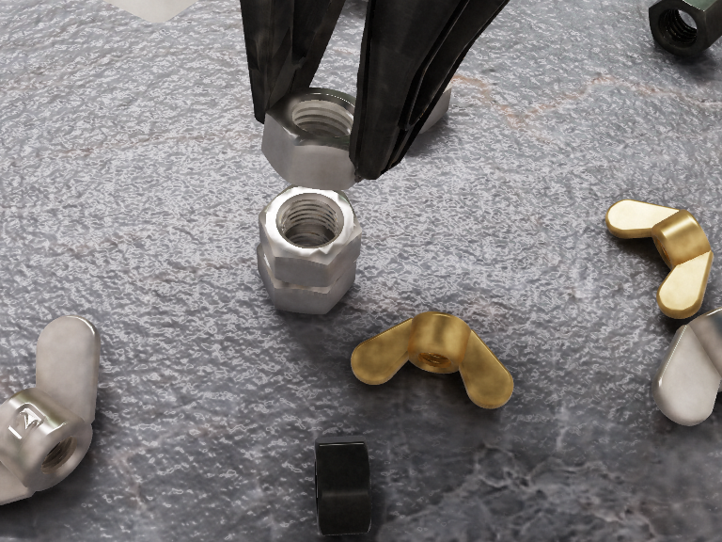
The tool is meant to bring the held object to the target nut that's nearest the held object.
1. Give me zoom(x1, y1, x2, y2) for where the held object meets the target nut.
zoom(140, 80, 380, 320)
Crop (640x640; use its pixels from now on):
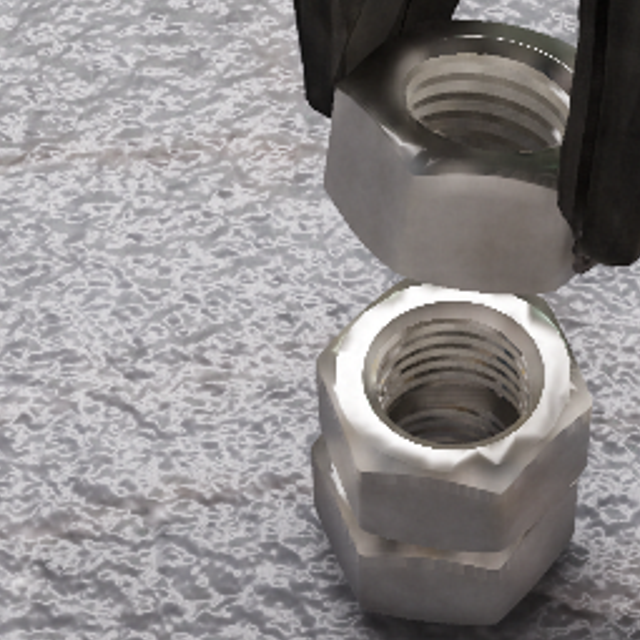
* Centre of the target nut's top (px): (454, 374)
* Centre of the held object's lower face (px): (471, 214)
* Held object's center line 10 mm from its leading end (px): (488, 121)
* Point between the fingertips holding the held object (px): (493, 145)
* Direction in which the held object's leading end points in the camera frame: [-0.18, 0.73, 0.66]
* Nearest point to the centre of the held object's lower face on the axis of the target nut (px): (455, 238)
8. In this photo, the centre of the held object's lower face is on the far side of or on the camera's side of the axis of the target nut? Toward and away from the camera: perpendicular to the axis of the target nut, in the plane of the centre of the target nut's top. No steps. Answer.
Far side
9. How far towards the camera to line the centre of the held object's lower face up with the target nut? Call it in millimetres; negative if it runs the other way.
2.8
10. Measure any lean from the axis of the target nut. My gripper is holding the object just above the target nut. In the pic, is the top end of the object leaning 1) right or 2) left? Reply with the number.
1
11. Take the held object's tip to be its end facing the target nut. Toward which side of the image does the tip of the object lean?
Left
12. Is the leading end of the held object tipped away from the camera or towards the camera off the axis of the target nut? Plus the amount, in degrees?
15 degrees towards
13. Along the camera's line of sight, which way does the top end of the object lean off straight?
Away from the camera
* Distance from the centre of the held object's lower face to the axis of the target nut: 3.1 mm
